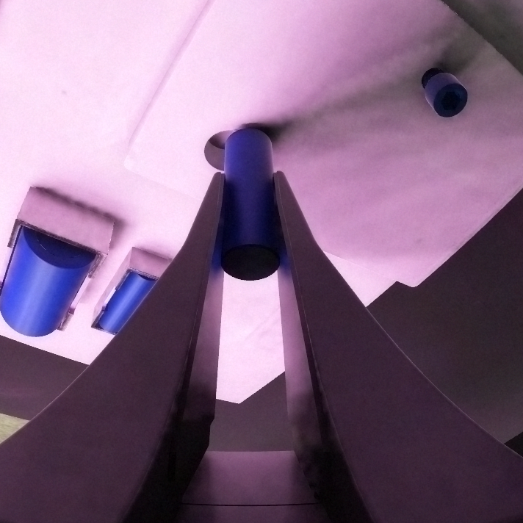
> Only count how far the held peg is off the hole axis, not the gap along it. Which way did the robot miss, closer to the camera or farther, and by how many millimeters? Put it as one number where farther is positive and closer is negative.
-3.3 mm
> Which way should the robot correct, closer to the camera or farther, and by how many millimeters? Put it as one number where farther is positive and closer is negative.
+3.3 mm
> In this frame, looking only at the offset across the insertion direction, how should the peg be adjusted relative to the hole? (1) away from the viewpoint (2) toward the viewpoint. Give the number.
1
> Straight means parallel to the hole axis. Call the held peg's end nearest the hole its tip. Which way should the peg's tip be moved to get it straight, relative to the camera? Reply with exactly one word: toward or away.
away
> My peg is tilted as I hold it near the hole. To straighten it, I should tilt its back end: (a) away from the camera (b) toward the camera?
b
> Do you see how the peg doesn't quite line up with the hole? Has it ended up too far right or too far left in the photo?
It's ended up too far right.
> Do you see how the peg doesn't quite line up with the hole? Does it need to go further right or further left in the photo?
It needs to go further left.
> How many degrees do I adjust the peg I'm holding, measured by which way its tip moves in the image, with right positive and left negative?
-3°
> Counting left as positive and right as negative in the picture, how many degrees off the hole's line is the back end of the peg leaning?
3°
